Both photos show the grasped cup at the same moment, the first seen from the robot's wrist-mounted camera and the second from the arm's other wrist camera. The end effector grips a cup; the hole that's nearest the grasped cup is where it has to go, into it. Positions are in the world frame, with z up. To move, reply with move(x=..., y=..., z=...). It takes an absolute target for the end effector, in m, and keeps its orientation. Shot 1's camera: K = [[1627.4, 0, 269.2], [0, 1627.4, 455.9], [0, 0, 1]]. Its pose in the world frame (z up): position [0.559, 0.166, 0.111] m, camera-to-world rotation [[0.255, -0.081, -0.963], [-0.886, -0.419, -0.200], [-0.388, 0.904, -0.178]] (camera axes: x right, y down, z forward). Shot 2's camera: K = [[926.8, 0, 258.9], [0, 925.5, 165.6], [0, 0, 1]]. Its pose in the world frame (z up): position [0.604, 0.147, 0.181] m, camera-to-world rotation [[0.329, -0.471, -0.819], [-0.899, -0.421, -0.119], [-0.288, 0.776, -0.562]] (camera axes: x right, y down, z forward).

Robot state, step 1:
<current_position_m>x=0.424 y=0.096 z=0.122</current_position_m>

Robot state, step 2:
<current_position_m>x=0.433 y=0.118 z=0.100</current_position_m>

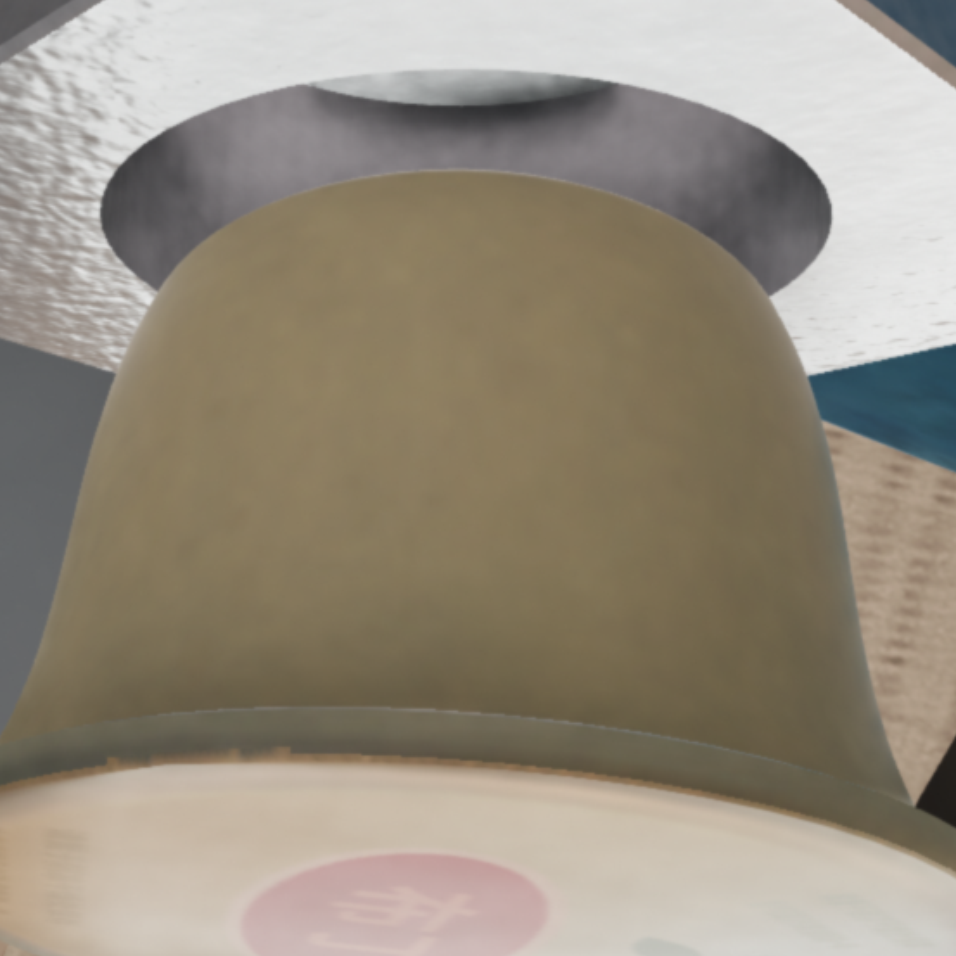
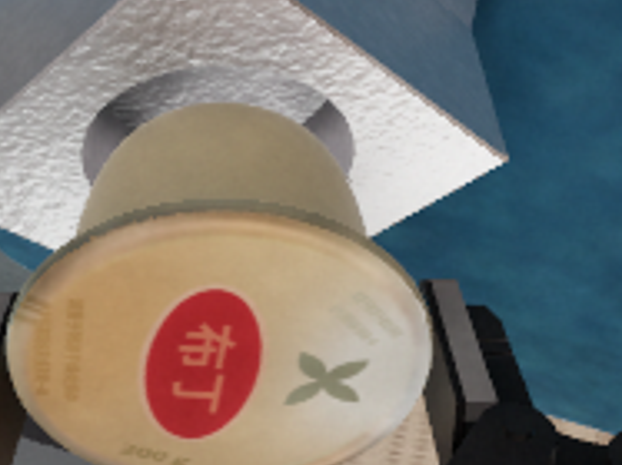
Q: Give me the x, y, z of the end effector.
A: x=0.433 y=0.118 z=0.100
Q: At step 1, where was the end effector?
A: x=0.424 y=0.096 z=0.122
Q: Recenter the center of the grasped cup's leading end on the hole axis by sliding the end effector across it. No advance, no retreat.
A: move(x=0.433, y=0.119, z=0.100)
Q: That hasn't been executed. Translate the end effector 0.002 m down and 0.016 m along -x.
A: move(x=0.417, y=0.118, z=0.098)
